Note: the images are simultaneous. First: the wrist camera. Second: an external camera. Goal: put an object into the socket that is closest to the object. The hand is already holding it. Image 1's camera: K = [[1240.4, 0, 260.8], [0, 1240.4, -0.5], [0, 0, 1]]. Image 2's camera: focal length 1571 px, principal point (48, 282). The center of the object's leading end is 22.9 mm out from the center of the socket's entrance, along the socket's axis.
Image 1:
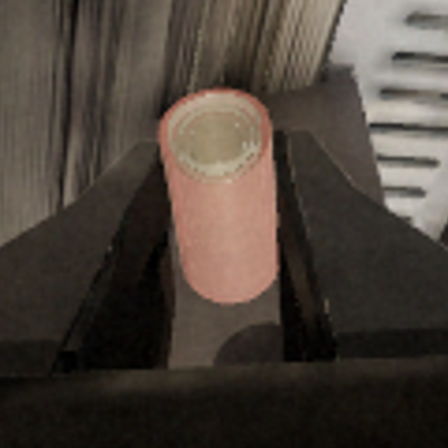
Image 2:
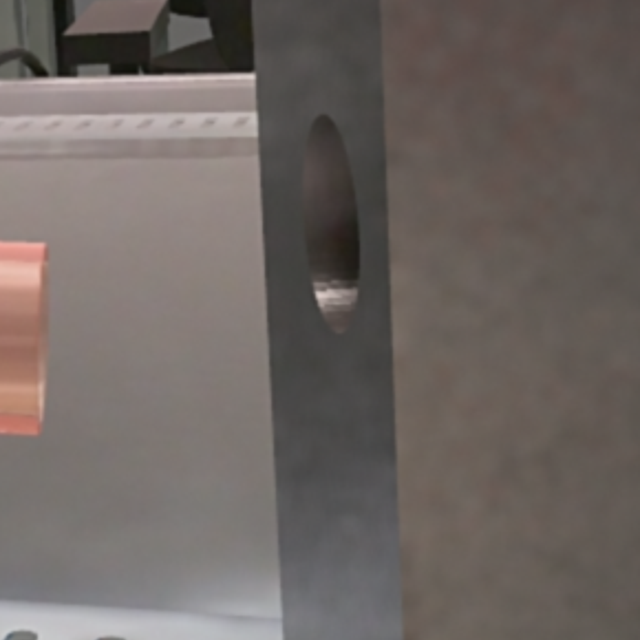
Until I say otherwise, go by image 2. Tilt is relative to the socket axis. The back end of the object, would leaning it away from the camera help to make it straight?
No
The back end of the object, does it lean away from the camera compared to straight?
Yes
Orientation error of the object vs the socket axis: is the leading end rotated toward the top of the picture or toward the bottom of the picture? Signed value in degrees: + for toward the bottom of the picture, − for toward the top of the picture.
6.8
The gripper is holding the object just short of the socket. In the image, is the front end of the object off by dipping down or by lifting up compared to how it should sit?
down
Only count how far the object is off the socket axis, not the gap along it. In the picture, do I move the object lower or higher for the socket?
Move it higher in the picture.
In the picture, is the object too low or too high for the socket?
It's too low in the picture.
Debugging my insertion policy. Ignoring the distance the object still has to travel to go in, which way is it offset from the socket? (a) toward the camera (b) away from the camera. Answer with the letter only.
b
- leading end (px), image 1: (230, 258)
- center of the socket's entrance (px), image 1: (263, 370)
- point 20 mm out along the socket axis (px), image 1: (239, 309)
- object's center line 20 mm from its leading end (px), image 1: (222, 191)
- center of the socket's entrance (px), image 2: (329, 224)
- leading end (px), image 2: (43, 339)
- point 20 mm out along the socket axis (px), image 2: (74, 245)
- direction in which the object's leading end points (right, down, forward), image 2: [1.00, 0.03, -0.05]
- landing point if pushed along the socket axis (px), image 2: (332, 314)
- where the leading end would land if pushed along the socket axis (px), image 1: (258, 330)
